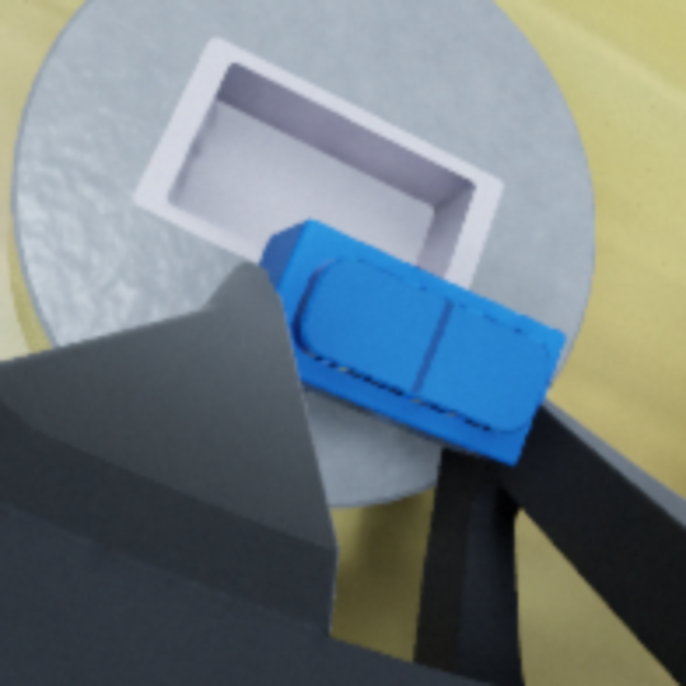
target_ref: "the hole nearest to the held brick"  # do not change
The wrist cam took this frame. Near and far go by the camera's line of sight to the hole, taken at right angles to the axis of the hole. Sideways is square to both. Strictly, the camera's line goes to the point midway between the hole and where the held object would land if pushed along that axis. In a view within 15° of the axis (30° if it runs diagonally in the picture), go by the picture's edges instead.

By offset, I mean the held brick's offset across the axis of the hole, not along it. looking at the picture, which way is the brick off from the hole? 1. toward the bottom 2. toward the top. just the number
1
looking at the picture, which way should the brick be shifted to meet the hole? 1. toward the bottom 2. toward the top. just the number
2
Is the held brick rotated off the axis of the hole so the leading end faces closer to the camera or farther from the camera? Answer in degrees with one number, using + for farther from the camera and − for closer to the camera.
6
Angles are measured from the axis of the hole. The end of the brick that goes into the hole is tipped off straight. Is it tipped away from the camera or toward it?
away
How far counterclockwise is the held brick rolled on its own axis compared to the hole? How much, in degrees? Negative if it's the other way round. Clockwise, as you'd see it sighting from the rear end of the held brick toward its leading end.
1
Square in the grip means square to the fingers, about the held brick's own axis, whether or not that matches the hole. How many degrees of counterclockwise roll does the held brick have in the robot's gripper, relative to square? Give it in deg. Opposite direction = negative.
0
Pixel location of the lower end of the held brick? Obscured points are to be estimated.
[364, 344]
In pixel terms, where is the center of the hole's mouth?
[329, 192]
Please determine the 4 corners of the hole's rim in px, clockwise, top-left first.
[231, 59], [477, 183], [428, 325], [164, 200]
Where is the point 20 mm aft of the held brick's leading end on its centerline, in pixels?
[419, 347]
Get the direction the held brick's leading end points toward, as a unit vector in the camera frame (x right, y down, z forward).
[-0.25, 0.22, 0.94]
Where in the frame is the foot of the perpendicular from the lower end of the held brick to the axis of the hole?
[338, 184]
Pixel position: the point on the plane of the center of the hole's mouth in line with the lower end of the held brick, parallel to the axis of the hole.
[353, 348]
